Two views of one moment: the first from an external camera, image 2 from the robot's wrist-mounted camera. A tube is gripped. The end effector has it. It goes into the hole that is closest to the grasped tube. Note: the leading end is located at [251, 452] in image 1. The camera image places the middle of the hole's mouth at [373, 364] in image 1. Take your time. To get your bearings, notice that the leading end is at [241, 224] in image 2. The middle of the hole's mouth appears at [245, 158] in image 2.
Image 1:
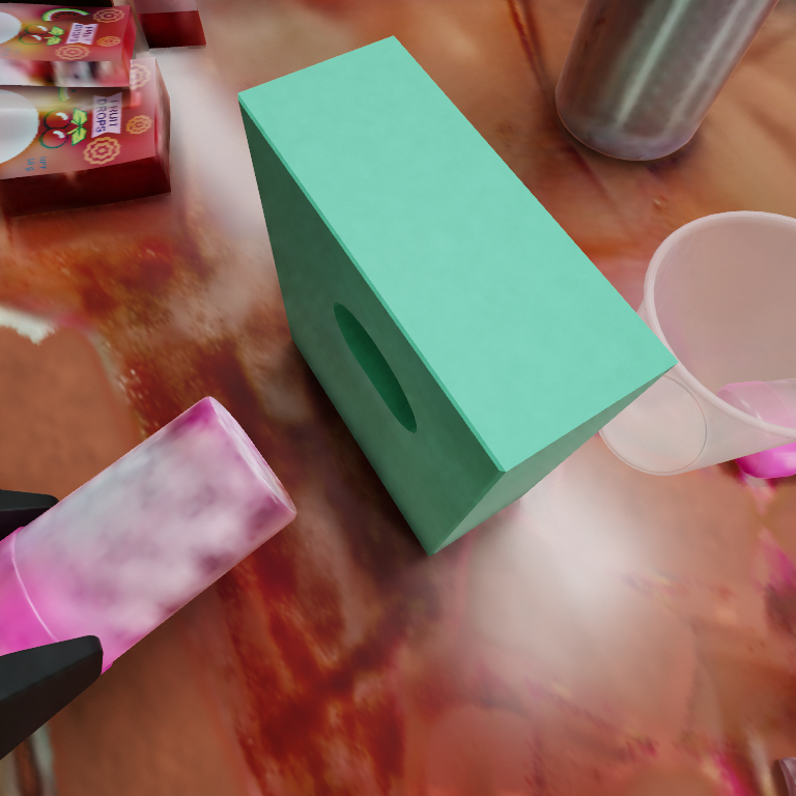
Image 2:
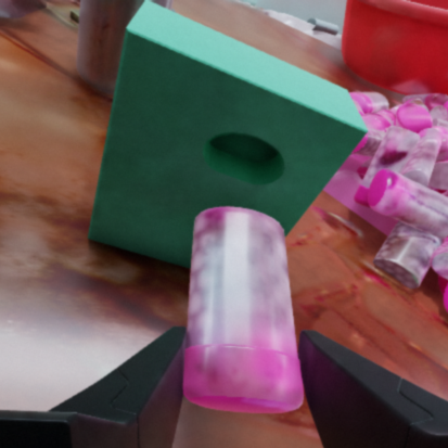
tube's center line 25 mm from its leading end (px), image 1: [159, 522]
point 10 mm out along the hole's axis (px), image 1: [335, 385]
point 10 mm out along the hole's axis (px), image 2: [245, 172]
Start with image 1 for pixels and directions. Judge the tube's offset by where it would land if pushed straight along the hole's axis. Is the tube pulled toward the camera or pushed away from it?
pushed
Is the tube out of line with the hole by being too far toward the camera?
No
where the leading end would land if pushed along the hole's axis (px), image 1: [376, 384]
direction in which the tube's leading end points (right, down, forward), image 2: [0.04, -0.86, 0.51]
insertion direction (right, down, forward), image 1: [0.84, -0.47, 0.25]
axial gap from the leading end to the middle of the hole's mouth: 33 mm
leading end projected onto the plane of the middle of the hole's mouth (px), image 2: [240, 174]
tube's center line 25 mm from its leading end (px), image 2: [242, 283]
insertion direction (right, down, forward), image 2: [0.07, -0.74, 0.67]
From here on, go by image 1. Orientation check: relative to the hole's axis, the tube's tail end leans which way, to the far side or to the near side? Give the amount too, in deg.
8° to the far side
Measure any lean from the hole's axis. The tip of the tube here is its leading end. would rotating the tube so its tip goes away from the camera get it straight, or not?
yes
